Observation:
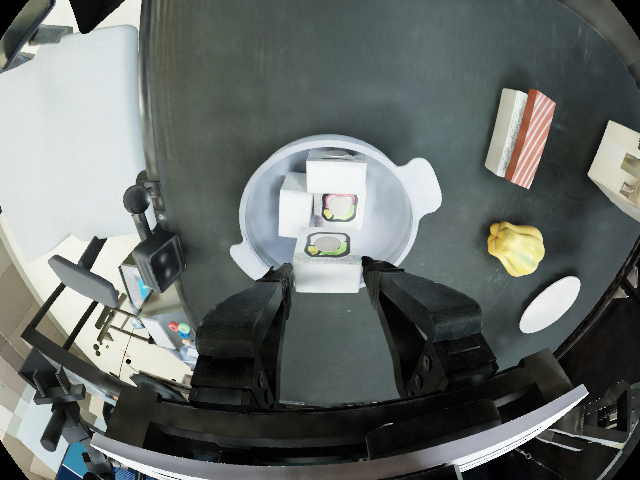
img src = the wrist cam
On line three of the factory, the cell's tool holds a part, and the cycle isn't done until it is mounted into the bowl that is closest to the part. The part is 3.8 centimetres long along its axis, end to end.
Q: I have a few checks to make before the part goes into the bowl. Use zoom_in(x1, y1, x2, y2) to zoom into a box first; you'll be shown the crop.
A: zoom_in(110, 110, 450, 450)
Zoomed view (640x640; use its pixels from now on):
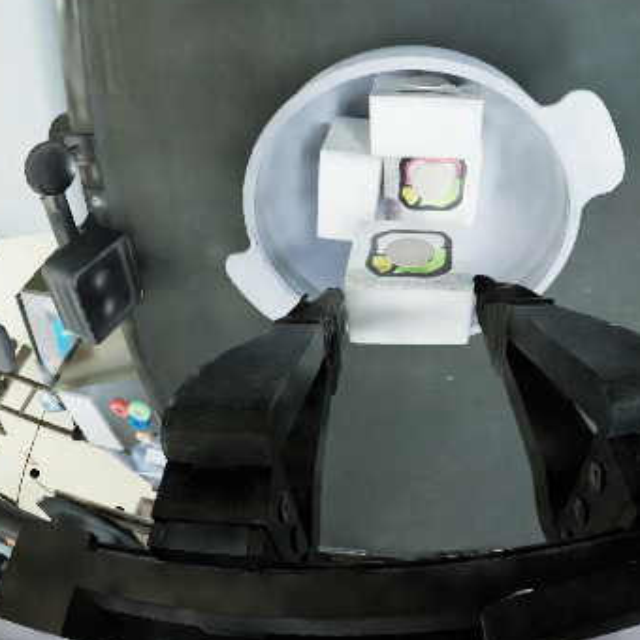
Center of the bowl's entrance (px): [412, 225]
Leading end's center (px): [410, 246]
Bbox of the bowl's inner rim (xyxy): [255, 69, 569, 337]
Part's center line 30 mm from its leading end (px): [409, 301]
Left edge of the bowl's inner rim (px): [256, 223]
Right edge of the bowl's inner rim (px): [567, 228]
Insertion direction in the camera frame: [0.04, -0.57, 0.82]
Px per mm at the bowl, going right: 2.9
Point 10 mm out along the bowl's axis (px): [412, 241]
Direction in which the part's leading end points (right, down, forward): [0.04, -0.56, 0.83]
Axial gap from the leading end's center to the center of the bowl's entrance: 1.6 mm
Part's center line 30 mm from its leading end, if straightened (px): [409, 302]
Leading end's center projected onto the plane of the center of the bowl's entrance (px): [411, 243]
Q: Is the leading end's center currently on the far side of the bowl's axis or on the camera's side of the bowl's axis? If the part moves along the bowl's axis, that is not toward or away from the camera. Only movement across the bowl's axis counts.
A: Far side
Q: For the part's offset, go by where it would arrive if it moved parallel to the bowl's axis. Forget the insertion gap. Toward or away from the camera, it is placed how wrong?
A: Too far away from the camera
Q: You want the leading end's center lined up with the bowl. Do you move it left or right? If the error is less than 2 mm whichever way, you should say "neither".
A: neither
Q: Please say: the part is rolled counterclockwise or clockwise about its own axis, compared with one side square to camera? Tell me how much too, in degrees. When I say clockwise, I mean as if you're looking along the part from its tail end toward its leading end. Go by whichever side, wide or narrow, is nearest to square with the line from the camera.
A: Counterclockwise, 2°
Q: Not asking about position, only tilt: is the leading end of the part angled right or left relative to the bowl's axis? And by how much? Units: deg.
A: 0°
